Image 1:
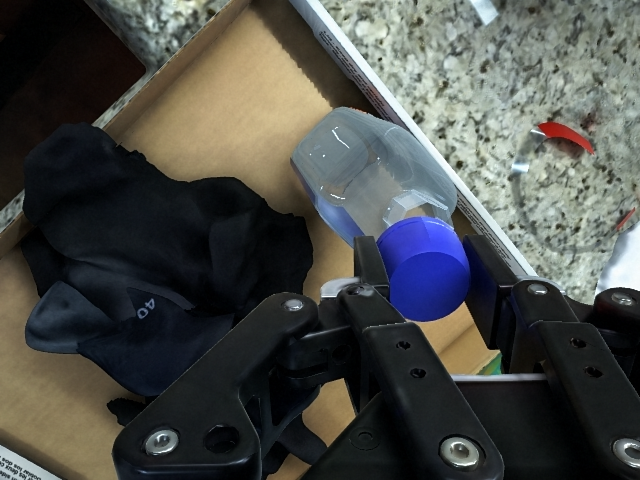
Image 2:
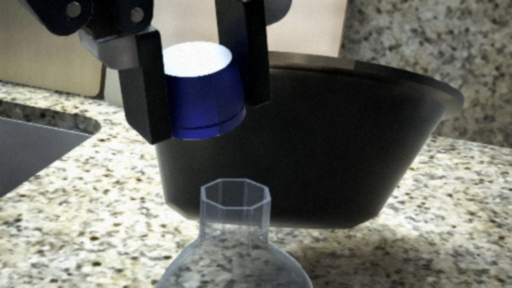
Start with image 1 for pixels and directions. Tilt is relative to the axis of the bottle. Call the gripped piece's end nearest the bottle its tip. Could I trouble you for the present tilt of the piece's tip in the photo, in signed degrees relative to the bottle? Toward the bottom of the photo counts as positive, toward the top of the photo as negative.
-5°

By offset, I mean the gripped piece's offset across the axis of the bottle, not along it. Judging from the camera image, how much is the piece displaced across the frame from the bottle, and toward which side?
15.2 mm toward the left

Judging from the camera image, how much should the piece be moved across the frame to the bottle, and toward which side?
15.2 mm toward the right

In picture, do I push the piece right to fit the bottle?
Yes

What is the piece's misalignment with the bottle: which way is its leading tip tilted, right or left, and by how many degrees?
Right, 9 degrees

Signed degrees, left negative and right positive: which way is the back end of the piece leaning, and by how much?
-9°
